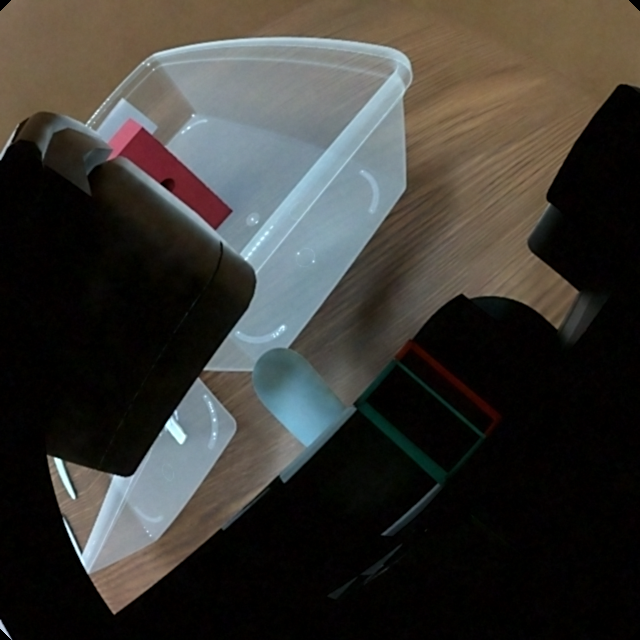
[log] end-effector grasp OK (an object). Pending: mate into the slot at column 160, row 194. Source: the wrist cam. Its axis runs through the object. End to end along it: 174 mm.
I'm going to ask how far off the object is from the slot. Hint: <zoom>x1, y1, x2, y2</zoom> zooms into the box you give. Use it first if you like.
<zoom>0, 160, 390, 550</zoom>
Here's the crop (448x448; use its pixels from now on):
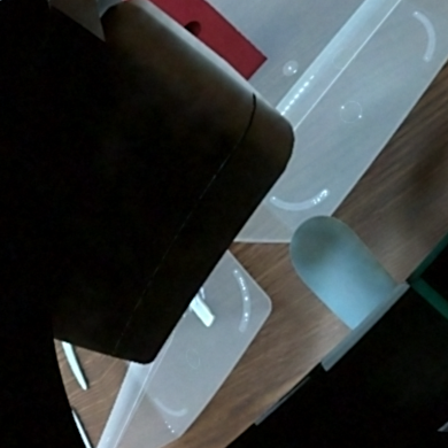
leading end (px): x=300, y=225
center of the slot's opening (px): x=183, y=39
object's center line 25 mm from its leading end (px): x=353, y=284
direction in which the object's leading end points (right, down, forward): [-0.68, -0.68, 0.27]
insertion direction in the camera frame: [-0.67, -0.64, 0.37]
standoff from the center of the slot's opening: 141 mm
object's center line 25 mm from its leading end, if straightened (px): x=352, y=283
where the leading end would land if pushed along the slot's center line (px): x=159, y=45
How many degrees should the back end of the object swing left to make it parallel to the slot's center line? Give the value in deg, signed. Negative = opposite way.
1
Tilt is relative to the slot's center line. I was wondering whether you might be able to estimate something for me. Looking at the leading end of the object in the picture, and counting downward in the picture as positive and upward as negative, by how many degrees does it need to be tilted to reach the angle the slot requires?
+6°
